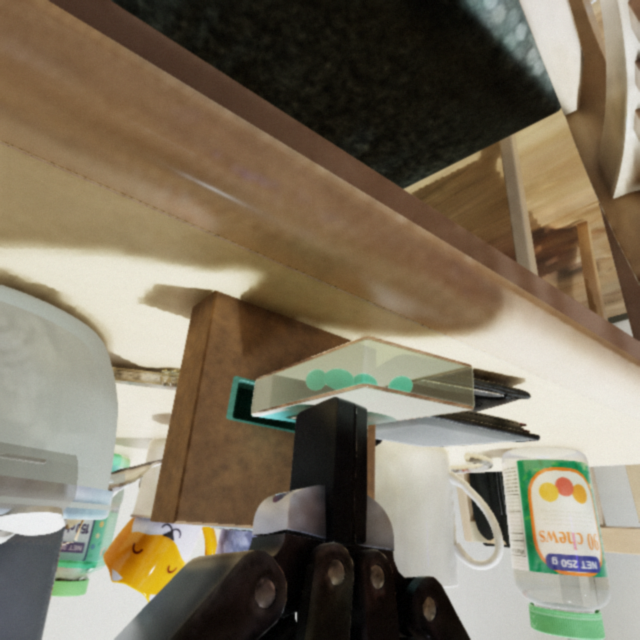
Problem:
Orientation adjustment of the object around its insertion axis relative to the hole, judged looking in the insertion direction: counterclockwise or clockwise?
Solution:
clockwise

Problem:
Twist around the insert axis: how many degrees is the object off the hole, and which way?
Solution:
2°, counterclockwise

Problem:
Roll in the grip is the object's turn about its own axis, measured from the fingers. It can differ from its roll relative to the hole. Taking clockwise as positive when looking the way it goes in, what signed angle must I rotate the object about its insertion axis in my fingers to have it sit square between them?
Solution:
8°

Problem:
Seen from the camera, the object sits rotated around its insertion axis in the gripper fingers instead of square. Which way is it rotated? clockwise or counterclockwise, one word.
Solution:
counterclockwise

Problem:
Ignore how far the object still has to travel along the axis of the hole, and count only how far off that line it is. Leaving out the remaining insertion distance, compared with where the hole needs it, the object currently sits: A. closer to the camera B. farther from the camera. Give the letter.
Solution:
B

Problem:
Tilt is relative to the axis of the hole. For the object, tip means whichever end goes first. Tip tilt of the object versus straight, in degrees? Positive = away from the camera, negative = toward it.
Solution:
+6°

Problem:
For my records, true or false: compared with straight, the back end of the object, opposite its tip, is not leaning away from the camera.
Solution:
True

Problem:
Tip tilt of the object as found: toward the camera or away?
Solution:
As found, the tip is tilted 6° away from the camera.
